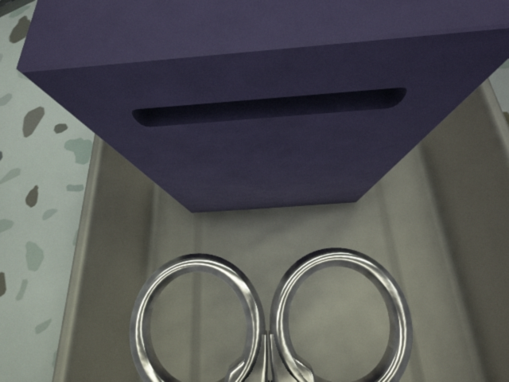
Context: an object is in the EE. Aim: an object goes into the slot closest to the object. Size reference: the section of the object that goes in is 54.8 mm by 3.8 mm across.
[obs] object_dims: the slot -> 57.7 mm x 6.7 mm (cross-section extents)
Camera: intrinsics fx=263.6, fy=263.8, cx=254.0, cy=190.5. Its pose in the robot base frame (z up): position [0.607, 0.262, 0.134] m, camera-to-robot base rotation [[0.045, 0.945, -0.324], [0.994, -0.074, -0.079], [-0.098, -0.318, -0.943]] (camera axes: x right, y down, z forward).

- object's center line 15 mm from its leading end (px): (267, 328)
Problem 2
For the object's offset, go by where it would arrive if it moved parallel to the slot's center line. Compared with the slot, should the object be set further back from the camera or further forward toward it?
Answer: Further forward
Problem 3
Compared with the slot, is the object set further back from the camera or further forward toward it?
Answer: Further back
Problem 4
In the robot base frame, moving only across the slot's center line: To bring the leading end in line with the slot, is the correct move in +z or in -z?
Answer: +z
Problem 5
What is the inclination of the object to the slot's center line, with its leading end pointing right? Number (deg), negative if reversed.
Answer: 0.8
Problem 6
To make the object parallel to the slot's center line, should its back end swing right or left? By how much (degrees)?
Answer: 0.8 deg right
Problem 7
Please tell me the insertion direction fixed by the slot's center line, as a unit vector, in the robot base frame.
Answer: [-1.00, 0.00, 0.00]
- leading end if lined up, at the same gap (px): (275, 244)
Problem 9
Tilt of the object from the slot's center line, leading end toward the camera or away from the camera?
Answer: toward
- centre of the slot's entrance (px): (266, 108)
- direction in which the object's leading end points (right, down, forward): [-0.04, -0.98, 0.22]
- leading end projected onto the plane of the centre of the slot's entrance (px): (257, 129)
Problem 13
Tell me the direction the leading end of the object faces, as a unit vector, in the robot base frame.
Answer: [-0.99, 0.02, 0.11]
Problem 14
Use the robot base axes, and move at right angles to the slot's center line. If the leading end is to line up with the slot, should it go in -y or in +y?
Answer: +y
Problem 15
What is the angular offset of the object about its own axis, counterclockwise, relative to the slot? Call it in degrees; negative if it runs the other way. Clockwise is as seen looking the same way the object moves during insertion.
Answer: -0.5
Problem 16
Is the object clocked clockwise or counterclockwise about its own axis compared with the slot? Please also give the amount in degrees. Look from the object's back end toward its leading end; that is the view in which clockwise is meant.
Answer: 0.5 deg clockwise
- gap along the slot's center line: 28.9 mm
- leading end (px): (264, 250)
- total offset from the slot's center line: 8.2 mm
